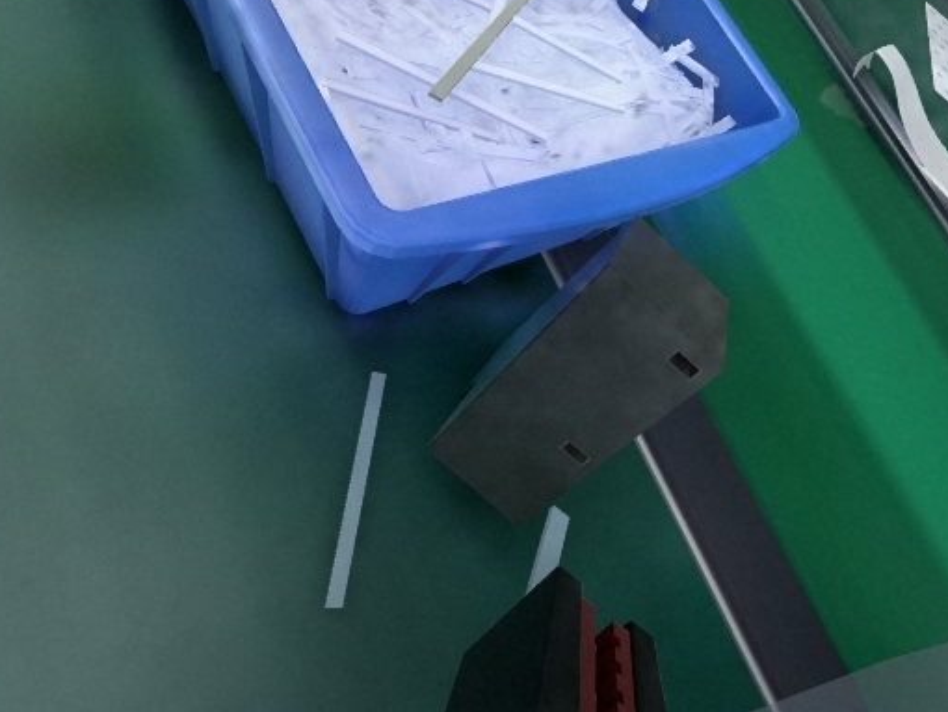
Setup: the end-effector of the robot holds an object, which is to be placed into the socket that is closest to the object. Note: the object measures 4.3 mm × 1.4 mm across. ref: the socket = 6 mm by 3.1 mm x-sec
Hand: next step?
Tilt the object's tail end 5° to the left, pivoting on its leading end. Shift the object 1.7 mm to the left. Then slide it straight in.
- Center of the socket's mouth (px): (575, 453)
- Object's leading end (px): (559, 513)
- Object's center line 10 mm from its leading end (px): (549, 553)
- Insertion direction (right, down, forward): [0.26, -0.40, 0.88]
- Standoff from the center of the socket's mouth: 18.4 mm
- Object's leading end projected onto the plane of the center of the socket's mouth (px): (581, 456)
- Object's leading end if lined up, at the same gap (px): (552, 509)
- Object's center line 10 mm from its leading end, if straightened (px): (544, 550)
